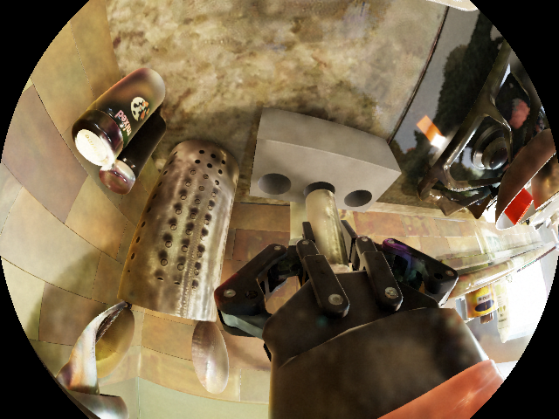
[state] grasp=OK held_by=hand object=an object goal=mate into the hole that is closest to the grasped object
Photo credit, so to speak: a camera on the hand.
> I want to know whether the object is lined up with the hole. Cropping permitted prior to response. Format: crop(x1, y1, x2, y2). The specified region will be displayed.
crop(220, 150, 380, 310)
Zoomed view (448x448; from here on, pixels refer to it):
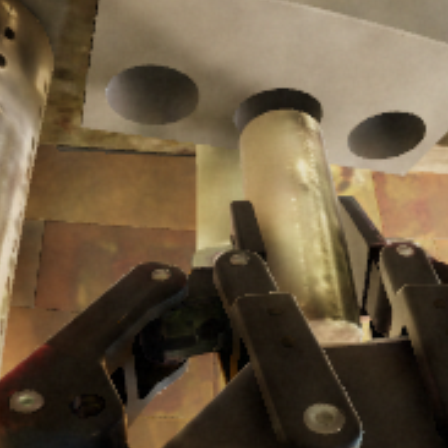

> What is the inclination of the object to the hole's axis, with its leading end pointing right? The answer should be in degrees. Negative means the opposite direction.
-3

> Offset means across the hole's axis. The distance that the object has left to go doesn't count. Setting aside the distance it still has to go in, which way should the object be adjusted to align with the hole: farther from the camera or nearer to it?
Nearer

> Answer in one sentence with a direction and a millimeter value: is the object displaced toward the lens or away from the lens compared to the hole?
It is displaced 4.1 mm away from the lens.

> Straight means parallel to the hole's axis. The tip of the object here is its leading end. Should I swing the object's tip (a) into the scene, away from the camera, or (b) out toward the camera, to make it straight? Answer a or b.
b

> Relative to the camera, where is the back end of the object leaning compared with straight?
Toward the camera
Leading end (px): (280, 140)
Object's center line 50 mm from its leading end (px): (298, 258)
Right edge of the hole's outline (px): (322, 112)
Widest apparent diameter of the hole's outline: 89 px
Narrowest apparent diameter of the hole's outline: 54 px
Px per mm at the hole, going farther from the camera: 1.7
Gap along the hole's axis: 7.0 mm
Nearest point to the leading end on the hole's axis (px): (280, 133)
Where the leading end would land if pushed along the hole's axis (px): (279, 124)
